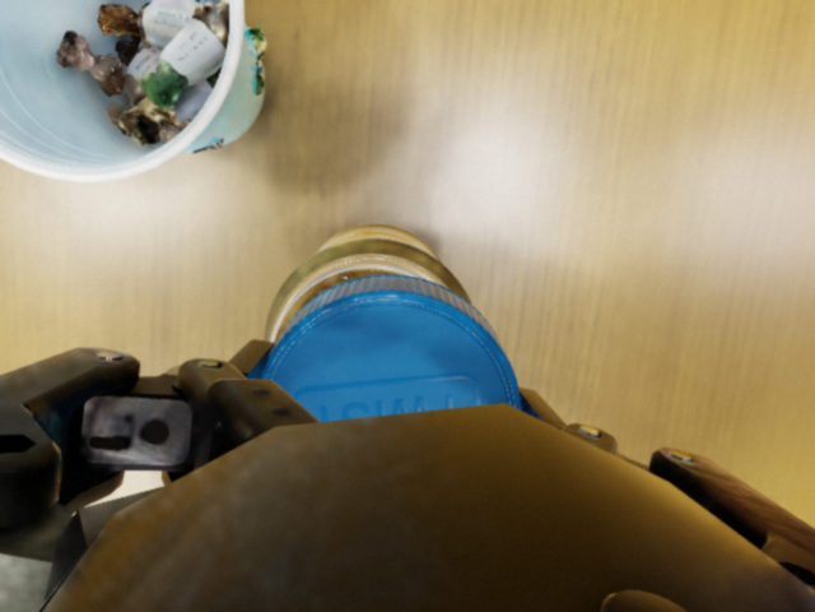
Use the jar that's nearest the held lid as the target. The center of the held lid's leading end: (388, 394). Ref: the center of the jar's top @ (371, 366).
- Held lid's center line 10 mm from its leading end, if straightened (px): (389, 406)
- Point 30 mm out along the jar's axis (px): (368, 399)
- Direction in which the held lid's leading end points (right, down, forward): [-0.02, -0.24, 0.97]
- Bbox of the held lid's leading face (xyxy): [266, 274, 509, 503]
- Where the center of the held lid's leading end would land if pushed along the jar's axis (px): (388, 384)
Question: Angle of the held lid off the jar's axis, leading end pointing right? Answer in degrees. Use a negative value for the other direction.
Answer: 1
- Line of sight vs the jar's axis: 17 degrees
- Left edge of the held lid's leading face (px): (265, 392)
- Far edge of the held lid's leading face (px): (386, 504)
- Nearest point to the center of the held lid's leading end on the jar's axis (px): (370, 375)
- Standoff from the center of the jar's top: 9.7 mm
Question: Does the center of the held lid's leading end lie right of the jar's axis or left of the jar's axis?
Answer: Right
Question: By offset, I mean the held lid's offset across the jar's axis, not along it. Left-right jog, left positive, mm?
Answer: 5.5 mm
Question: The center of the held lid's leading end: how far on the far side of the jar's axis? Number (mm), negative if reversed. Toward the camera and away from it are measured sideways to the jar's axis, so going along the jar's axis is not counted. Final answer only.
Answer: 5.7
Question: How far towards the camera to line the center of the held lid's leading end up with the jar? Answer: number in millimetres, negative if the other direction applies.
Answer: 5.7
